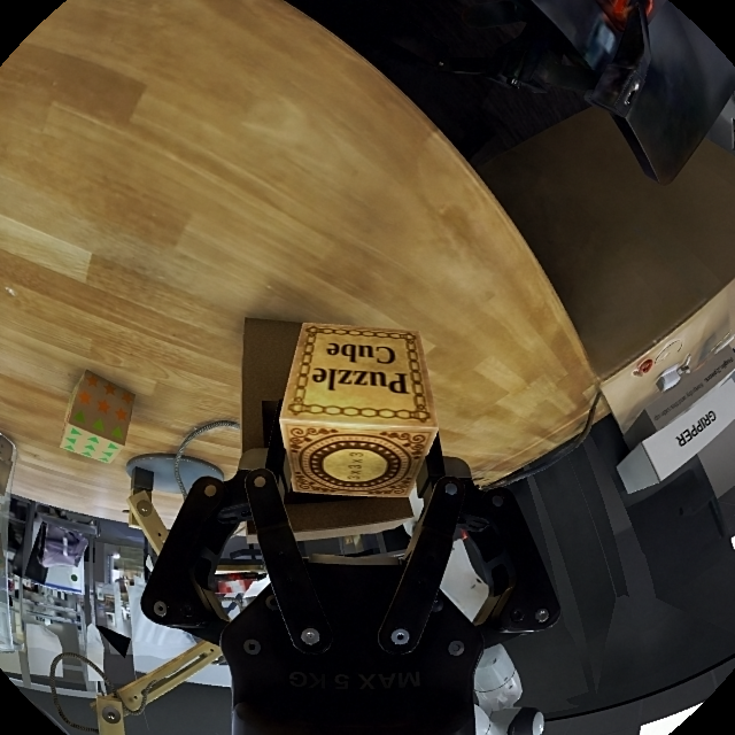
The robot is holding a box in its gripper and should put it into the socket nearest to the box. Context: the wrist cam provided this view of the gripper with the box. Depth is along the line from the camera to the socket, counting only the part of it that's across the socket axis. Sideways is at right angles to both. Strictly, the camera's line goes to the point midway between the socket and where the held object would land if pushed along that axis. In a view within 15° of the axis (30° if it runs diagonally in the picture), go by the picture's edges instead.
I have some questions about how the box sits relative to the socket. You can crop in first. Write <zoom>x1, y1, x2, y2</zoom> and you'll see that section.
<zoom>210, 320, 490, 600</zoom>
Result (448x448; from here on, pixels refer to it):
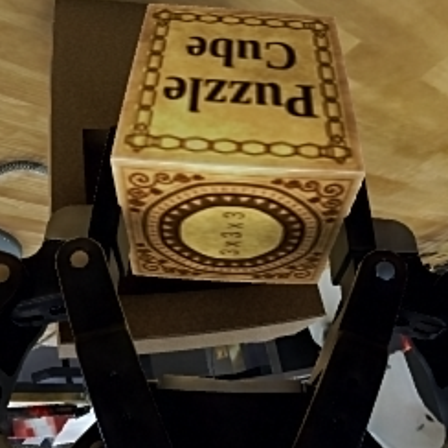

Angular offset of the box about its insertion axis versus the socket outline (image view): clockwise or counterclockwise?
clockwise

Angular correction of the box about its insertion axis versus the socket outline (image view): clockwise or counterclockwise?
counterclockwise

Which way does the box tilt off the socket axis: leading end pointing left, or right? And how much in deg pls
right, 16°

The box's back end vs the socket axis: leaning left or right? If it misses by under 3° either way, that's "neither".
left
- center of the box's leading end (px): (228, 201)
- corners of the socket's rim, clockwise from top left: (82, 128), (234, 132), (270, 283), (94, 296)
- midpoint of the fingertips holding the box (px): (232, 142)
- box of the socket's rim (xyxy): [82, 128, 270, 296]
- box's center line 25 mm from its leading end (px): (232, 155)
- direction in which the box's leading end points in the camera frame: [-0.09, 0.74, 0.67]
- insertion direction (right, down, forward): [-0.34, 0.63, 0.69]
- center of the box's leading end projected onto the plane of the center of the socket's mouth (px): (218, 215)
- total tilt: 16°
